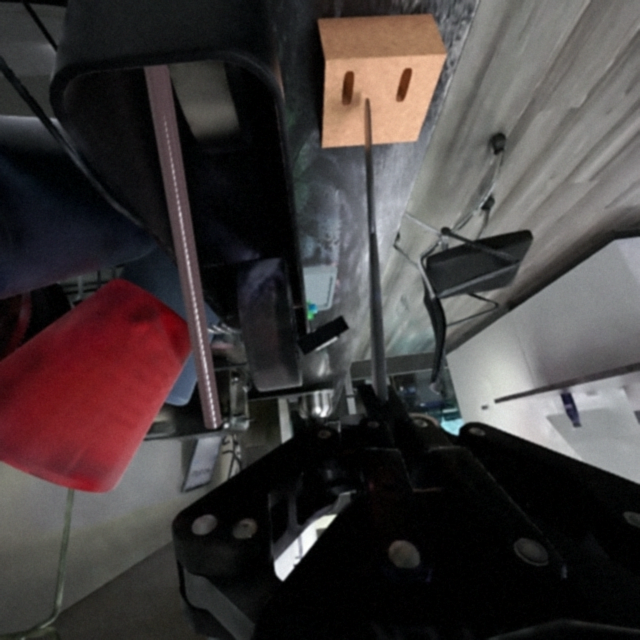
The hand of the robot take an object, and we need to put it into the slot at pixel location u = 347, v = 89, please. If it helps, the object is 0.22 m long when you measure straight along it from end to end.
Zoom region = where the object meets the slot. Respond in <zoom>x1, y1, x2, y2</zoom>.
<zoom>300, 20, 460, 180</zoom>
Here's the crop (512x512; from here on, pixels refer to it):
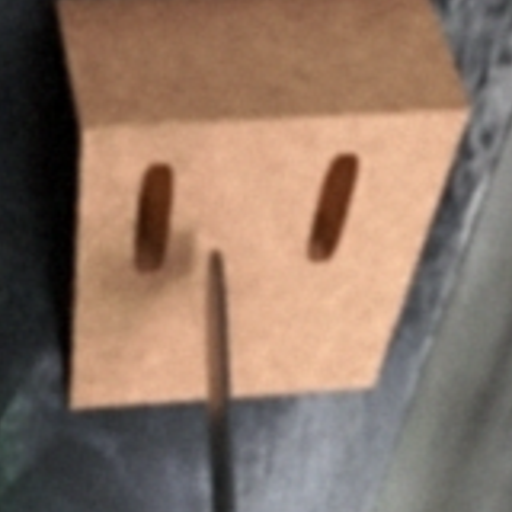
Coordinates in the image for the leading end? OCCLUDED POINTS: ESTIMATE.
x=213, y=262
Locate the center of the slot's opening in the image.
x=153, y=221
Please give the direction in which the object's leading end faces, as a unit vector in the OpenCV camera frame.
[0.01, -0.94, 0.34]
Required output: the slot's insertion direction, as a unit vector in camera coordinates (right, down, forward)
[-0.12, -0.93, 0.34]
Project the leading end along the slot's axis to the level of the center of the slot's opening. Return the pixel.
x=208, y=241
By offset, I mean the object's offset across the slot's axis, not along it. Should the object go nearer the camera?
Yes
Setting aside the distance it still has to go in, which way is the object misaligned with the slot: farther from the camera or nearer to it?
Farther
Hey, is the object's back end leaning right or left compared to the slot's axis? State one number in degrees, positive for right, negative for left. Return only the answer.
-8
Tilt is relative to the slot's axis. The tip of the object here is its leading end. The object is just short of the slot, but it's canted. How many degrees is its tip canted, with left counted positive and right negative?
-8°
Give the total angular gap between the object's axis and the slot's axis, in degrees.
8
